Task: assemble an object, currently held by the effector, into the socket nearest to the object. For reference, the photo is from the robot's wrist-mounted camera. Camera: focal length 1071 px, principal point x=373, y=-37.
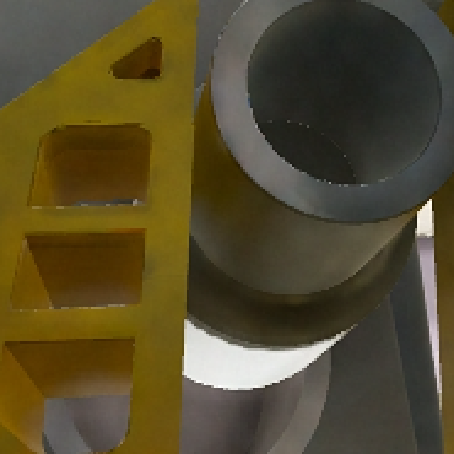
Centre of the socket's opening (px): x=187, y=354
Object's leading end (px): x=240, y=266
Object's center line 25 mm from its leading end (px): x=262, y=229
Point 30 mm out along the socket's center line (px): x=219, y=314
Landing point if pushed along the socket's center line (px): x=238, y=269

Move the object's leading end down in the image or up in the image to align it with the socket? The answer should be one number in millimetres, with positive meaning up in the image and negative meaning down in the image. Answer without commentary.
-15.0

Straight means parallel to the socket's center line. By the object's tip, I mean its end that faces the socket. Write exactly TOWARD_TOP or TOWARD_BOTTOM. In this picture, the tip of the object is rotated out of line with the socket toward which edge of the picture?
TOWARD_TOP

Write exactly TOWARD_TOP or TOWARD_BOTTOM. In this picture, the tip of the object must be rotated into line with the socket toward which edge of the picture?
TOWARD_BOTTOM
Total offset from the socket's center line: 16.9 mm
